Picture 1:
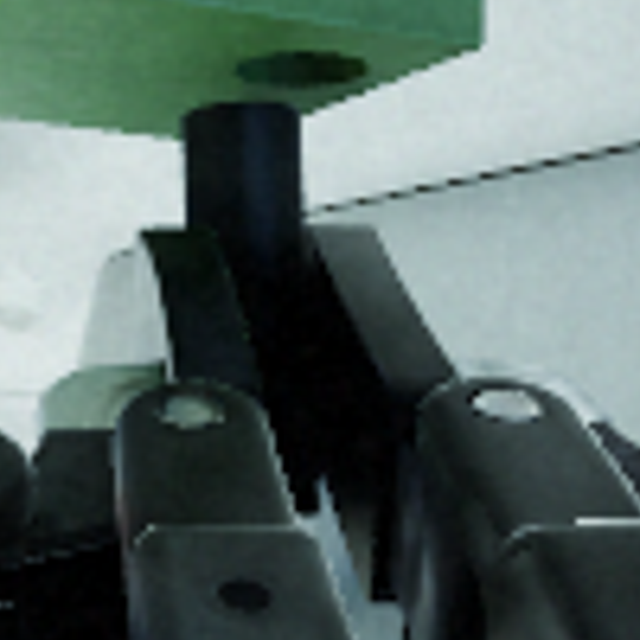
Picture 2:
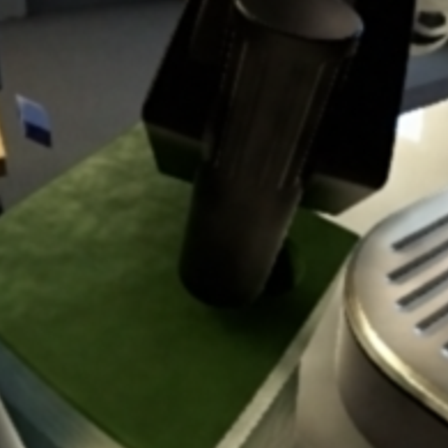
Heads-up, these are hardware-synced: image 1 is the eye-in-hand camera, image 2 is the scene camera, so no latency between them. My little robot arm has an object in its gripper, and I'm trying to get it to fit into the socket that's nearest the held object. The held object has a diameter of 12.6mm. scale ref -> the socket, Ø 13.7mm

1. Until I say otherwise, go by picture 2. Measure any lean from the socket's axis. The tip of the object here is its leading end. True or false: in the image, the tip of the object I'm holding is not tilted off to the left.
False
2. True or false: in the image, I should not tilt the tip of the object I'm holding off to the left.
True
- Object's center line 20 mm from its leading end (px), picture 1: [248, 302]
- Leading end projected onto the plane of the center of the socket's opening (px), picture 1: [240, 84]
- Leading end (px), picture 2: [221, 272]
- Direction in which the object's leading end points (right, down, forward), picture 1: [-0.01, -0.99, 0.15]
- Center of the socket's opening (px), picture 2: [261, 260]
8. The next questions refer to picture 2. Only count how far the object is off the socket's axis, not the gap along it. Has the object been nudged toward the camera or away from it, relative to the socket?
Toward it
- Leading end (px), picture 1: [240, 114]
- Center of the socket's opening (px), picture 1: [300, 70]
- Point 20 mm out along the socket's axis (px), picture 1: [298, 264]
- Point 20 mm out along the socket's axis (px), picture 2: [286, 168]
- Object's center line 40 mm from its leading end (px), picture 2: [294, 25]
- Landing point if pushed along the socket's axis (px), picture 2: [219, 284]
